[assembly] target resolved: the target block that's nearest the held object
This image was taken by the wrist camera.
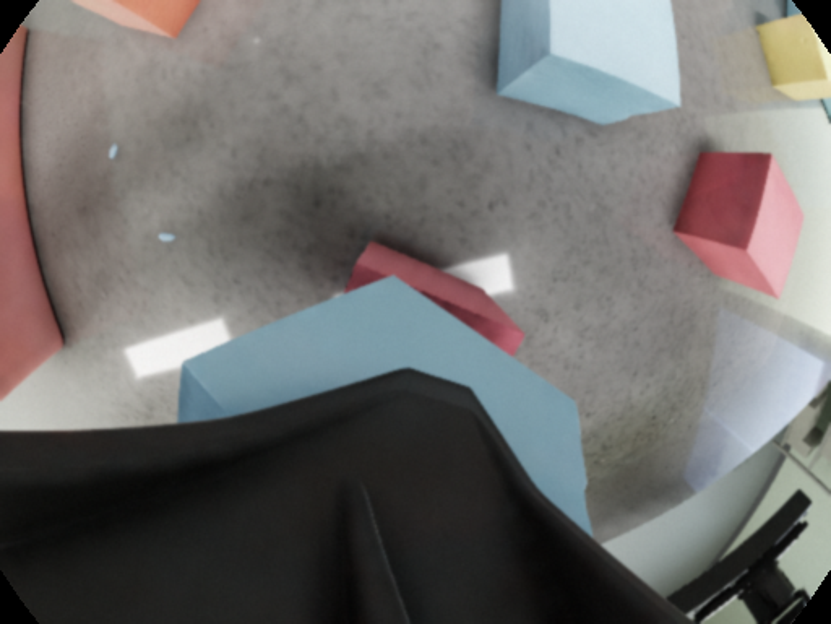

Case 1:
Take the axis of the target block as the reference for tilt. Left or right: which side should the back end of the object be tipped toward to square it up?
Right
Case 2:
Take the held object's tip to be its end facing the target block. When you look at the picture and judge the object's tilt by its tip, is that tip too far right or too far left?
The tip is too far right.
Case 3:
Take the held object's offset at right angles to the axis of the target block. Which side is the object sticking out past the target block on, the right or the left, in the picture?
right
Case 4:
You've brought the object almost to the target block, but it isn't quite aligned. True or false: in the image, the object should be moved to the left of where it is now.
True
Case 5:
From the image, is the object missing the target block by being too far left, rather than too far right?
No
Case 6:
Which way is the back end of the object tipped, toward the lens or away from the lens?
Toward the lens
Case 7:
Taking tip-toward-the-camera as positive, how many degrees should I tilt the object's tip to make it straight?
7 degrees
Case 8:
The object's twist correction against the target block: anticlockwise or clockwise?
The twist correction is anticlockwise.
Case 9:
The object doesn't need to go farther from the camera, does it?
No, it doesn't.
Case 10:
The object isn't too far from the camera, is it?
Yes, it is.
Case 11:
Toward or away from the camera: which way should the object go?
Toward the camera
